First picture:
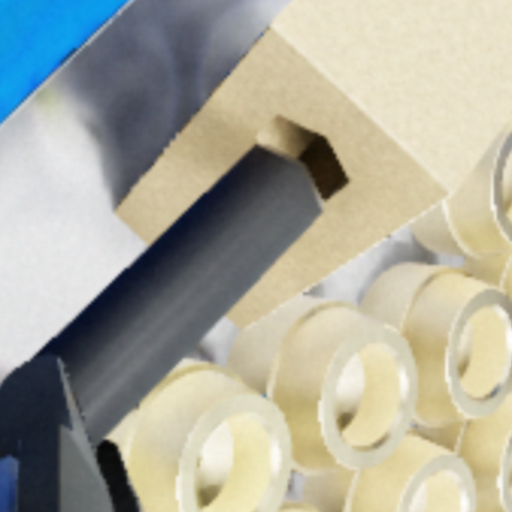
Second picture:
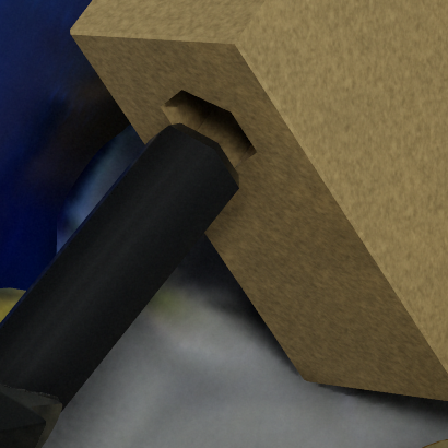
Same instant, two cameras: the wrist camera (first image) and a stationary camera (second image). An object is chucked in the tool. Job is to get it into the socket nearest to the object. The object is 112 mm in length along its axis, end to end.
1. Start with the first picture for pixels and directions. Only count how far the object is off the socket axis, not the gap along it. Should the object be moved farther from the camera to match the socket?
No
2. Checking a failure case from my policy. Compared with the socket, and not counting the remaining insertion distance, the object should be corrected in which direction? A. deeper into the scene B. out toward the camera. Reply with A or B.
B
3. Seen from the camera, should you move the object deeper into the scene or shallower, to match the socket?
Shallower
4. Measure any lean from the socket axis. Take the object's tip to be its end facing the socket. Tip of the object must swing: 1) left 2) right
1
